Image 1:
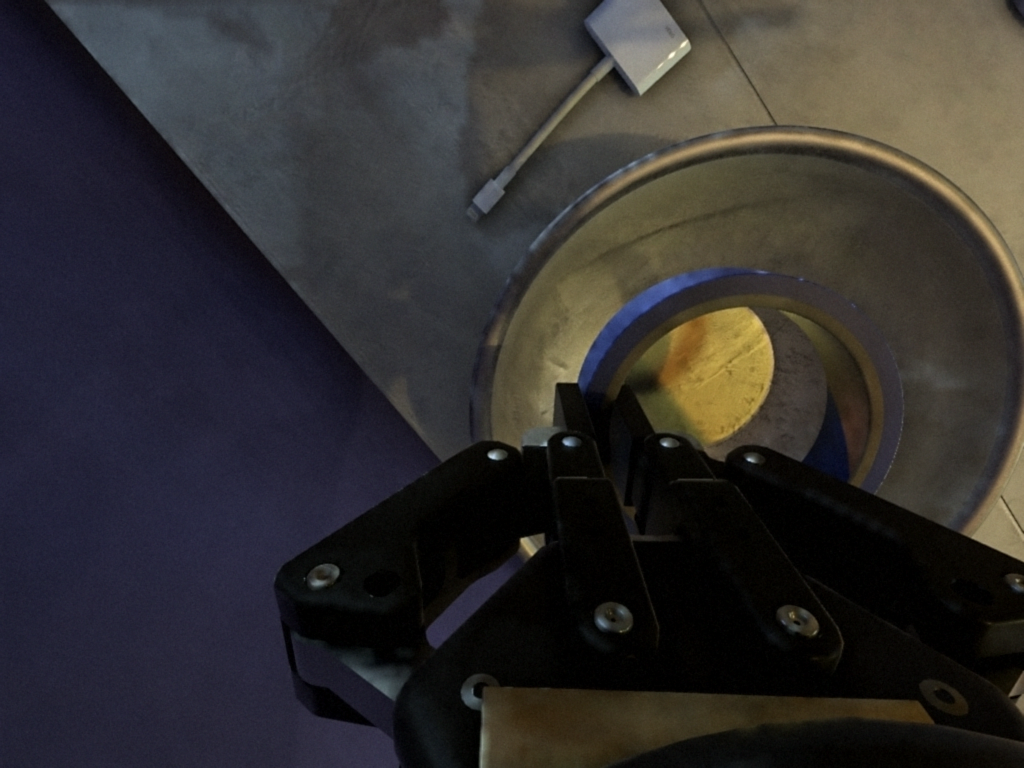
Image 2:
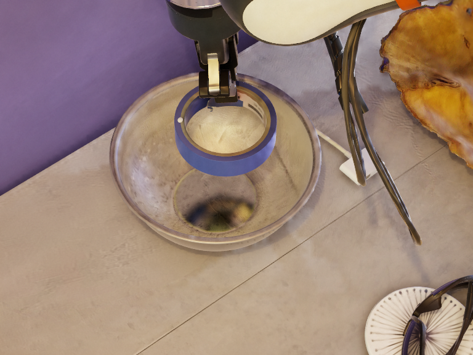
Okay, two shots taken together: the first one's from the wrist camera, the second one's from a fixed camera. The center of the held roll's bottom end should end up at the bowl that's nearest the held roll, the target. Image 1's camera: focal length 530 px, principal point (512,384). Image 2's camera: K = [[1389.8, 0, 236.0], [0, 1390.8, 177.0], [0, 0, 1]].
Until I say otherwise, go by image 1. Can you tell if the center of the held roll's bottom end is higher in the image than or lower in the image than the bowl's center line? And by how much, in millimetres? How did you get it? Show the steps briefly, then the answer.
Leading end at (712,408), bowl at (742,425)
Gap along the axis ≈ 8.7 mm
Pushed straight in, it lands at (704,400)
Its miss has a component of 24.8 px toward the top of the picture
Scale that way ≈ 2.65 px/mm
Offset = 24.8 / 2.65 = 9.4 mm
Answer: 9.4 mm higher
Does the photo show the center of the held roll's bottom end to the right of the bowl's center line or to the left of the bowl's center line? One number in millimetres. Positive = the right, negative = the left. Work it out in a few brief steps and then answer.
Leading end at (712,408), bowl at (742,425)
Gap along the axis ≈ 8.7 mm
Pushed straight in, it lands at (704,400)
Its miss has a component of 40.8 px to the left
Scale that way ≈ 2.84 px/mm
Offset = 40.8 / 2.84 = 14.4 mm
Answer: -14.4
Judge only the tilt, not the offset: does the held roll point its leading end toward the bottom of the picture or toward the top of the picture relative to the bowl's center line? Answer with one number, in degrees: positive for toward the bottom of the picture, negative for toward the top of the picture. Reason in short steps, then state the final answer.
Leading end at (712,408)
20 mm back along its center line: (732,429)
If it were straight, that would be at (732,429)
The difference has a component of 0.2 px toward the bottom of the picture
At about 3.09 px/mm, that's 0.2 / 3.09 = 0.1 mm
Its rear end leans asin(0.1 / 20) = 0° that way
Answer: 0
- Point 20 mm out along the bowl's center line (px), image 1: (764,447)
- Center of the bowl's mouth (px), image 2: (215,153)
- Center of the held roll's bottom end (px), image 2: (225,135)
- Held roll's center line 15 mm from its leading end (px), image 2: (225,125)
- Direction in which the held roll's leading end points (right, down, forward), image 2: [-0.01, 0.56, 0.83]
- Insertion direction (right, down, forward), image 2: [-0.02, 0.57, 0.82]
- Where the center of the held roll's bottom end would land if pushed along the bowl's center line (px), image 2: (225,140)
